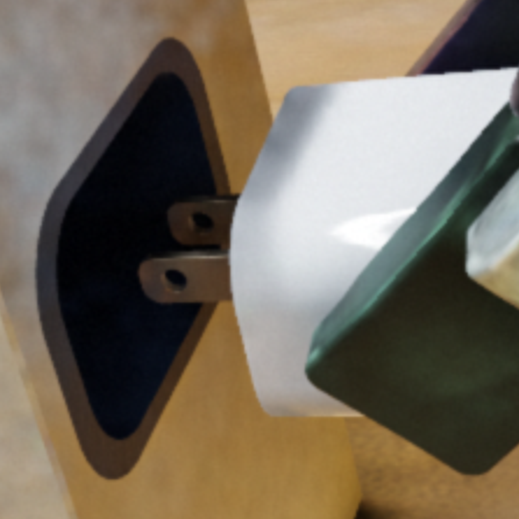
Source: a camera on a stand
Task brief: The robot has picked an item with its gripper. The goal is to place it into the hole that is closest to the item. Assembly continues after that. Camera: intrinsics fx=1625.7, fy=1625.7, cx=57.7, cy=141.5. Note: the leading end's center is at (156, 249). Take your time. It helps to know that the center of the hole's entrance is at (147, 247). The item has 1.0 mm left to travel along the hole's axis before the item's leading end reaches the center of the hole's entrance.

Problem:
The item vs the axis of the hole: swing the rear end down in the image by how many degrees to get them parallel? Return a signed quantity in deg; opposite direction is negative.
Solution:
2
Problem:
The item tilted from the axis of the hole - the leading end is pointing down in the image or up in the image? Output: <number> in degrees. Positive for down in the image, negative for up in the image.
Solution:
2
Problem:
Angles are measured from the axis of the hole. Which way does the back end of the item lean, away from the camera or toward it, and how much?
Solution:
Away from the camera, 3 degrees.
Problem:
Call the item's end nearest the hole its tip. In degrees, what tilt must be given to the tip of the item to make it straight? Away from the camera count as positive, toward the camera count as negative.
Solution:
+3°
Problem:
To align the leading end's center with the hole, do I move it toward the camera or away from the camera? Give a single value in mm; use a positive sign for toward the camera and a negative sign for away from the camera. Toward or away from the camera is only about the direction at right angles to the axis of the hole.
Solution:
0.3
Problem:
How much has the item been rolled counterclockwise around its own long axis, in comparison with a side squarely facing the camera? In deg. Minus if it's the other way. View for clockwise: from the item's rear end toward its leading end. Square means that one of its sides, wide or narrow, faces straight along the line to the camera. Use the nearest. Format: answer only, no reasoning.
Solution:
32
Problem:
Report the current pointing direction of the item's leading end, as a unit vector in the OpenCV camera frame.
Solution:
[-0.91, 0.07, 0.40]
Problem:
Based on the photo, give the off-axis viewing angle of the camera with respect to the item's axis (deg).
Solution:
70°
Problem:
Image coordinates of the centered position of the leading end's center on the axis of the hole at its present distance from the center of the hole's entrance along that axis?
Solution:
(155, 247)
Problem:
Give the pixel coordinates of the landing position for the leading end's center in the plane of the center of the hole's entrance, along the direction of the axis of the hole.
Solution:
(148, 249)
